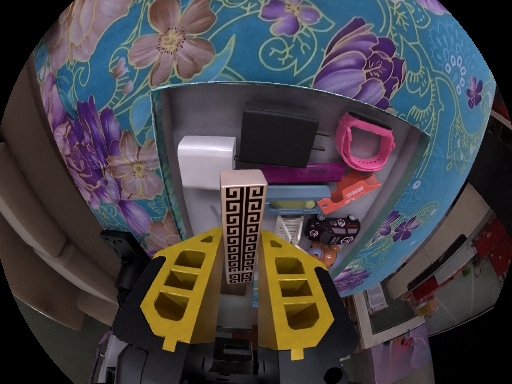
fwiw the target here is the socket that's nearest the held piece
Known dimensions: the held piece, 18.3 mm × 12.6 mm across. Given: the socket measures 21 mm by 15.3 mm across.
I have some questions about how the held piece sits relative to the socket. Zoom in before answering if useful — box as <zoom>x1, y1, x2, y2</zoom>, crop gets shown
<zoom>170, 210, 290, 330</zoom>
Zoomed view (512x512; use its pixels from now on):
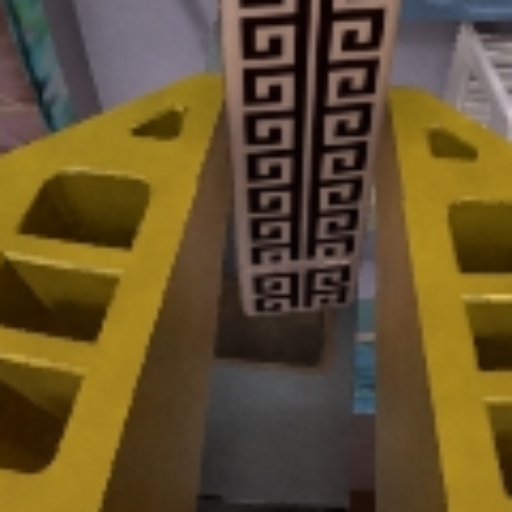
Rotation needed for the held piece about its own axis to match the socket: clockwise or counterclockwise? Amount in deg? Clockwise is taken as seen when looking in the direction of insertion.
13.1° clockwise
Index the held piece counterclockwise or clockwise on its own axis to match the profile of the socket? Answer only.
clockwise
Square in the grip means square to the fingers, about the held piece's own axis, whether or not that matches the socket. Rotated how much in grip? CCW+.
+12.2°
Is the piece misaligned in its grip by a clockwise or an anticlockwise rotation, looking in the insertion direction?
Anticlockwise
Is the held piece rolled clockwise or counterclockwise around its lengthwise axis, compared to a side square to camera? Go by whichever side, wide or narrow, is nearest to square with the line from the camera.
counterclockwise
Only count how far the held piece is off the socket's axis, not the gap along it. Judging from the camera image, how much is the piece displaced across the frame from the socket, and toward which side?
4.9 mm toward the right
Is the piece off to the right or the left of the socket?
It's off to the right.
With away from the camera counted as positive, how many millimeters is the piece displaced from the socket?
3.1 mm
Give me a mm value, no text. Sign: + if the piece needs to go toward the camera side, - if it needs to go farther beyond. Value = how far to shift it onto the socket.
3.1
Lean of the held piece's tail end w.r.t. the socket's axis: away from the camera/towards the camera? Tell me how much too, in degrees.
5.1° away
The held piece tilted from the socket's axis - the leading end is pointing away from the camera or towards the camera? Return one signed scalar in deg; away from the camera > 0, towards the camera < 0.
-5.1
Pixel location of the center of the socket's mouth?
[265, 322]
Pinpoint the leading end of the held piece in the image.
[293, 282]
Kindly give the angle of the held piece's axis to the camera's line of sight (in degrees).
28.2
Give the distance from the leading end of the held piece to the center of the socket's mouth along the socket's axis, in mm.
11.4
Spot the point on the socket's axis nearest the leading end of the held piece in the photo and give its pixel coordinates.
[264, 299]
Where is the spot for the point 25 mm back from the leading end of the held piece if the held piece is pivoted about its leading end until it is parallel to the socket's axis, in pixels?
[294, 212]
